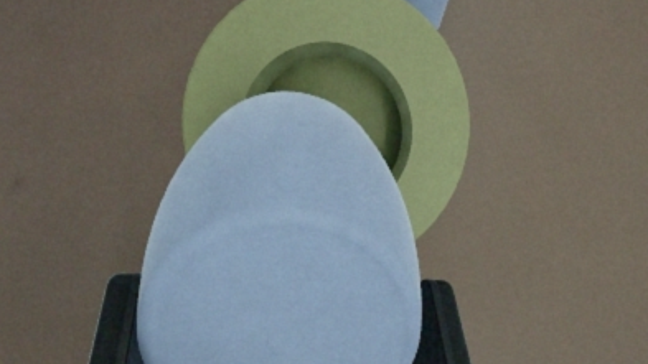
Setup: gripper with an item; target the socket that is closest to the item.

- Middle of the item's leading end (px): (289, 190)
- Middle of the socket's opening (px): (325, 135)
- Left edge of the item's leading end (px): (192, 193)
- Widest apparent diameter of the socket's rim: 178 px
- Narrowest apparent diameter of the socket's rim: 172 px
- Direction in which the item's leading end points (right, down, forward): [-0.11, -0.38, 0.92]

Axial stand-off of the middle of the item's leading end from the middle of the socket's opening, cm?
Can't tell exactly from nearly end-on: about 1.8 to 3.9 cm. A side view would settle it.
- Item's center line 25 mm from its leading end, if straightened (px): (280, 200)
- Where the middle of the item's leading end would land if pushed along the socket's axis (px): (295, 183)

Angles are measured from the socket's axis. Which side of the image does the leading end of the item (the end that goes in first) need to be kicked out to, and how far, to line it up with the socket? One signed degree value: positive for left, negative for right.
-6°

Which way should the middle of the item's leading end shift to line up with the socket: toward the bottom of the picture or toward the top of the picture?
Up

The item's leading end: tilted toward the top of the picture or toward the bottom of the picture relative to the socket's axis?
Up

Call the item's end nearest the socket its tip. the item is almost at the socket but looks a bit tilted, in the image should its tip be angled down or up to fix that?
its tip should be angled down.
